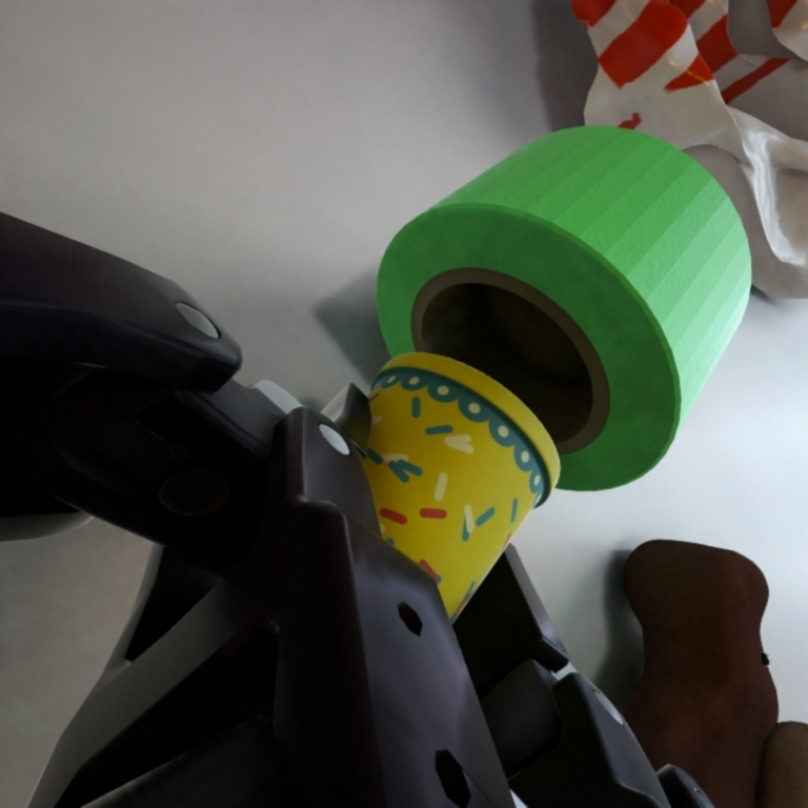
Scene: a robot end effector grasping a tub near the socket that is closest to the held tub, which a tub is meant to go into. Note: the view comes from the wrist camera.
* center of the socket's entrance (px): [497, 370]
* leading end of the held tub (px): [463, 429]
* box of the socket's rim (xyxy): [421, 283, 592, 444]
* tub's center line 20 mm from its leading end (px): [415, 495]
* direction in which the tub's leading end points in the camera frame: [0.57, -0.68, 0.46]
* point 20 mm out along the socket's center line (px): [450, 420]
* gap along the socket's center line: 18.4 mm
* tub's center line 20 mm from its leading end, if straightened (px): [409, 488]
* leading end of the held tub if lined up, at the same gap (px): [454, 416]
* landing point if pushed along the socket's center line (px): [505, 383]
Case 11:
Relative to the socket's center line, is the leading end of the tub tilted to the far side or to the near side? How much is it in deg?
near side, 1 deg
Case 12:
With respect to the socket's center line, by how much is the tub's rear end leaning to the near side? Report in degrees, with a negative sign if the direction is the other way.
-1
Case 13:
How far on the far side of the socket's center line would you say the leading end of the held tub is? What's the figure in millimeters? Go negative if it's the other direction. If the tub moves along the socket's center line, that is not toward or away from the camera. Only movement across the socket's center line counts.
1.7
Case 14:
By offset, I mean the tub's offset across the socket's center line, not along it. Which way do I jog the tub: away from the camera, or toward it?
toward
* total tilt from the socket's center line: 6 deg
